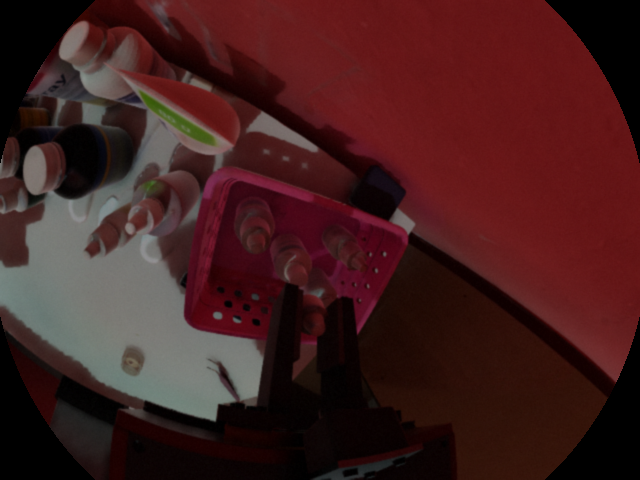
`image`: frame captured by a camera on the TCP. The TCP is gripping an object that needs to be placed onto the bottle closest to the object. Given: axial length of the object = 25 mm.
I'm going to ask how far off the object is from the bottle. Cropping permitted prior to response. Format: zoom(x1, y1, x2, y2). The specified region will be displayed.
zoom(240, 260, 360, 380)
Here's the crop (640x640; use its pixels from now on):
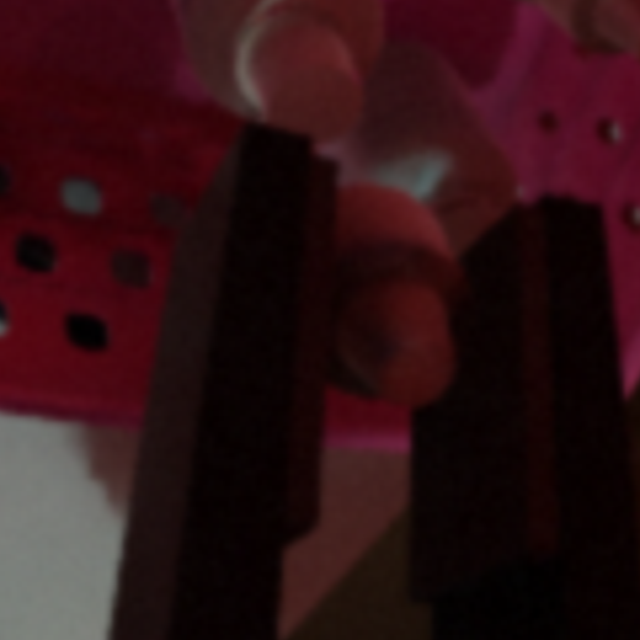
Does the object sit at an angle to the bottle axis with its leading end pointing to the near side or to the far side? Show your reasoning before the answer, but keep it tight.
If it were straight, the object would be seen about 43° from end-on
It's seen about 27° from end-on
Its back end leans 43 - 27 = 16° to the near side, so its leading end points to the far side
So: far side
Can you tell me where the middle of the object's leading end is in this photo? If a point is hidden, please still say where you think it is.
[356, 264]
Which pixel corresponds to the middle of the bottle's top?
[315, 107]
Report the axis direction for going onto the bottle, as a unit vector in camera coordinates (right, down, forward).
[-0.30, -0.39, 0.87]
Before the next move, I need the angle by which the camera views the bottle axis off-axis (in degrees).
35
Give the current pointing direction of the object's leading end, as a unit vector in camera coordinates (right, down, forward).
[-0.26, -0.12, 0.96]
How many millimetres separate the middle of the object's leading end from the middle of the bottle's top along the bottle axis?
34.2 mm
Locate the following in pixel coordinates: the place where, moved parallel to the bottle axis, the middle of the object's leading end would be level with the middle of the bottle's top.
[292, 100]
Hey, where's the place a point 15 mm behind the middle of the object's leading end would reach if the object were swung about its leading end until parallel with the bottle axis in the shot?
[395, 357]
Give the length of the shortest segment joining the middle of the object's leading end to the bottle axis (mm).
3.6
